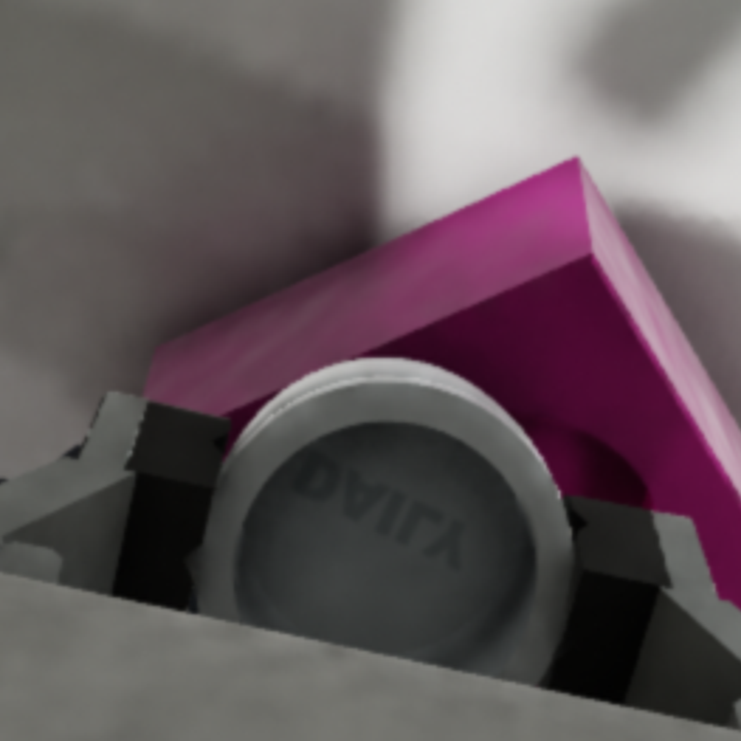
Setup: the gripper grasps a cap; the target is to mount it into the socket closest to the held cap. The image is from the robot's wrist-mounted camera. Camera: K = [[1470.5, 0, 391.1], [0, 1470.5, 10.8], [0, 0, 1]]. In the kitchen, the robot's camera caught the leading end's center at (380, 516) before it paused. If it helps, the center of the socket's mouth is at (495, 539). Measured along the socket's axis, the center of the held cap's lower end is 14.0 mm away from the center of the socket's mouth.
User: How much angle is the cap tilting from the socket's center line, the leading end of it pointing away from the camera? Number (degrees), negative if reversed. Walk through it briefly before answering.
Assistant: If it were straight, the cap would be seen about 44° from end-on
It's seen about 18° from end-on
Its back end leans 44 - 18 = 26° toward the camera, so its leading end points away from the camera
Answer: 26
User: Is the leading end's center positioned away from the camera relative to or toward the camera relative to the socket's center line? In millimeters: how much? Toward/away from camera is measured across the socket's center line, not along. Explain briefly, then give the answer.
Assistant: Leading end at (380, 516), socket at (495, 539)
Gap along the axis ≈ 14.0 mm
Pushed straight in, it lands at (384, 434)
Its miss has a component of 103.9 px toward the camera
Scale that way ≈ 5.93 px/mm
Offset = 103.9 / 5.93 = 17.5 mm
Answer: Toward, 17.5 mm
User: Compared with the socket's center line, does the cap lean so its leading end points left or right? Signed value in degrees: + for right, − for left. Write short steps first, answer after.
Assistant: Leading end at (380, 516)
10 mm back along its center line: (383, 545)
If it were straight, that would be at (377, 582)
The difference has a component of 6.4 px right
At about 8.95 px/mm, that's 6.4 / 8.95 = 0.7 mm
Its back end leans asin(0.7 / 10) = 4° that way, so its leading end points left
Answer: -4
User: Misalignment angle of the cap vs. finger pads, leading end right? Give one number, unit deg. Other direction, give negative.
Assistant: 0
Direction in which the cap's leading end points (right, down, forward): [-0.04, 0.02, 1.00]
